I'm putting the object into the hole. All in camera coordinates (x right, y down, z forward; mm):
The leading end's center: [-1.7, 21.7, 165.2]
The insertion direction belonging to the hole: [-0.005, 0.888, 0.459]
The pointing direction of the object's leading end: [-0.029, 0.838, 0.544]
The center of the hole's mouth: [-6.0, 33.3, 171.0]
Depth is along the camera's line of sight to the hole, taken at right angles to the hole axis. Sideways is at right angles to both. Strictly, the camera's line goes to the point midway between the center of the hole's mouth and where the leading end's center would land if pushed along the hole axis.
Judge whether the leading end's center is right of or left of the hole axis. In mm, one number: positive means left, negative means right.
-4.3
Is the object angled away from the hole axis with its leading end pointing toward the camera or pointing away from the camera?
away
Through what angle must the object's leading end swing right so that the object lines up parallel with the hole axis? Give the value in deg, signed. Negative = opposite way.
1
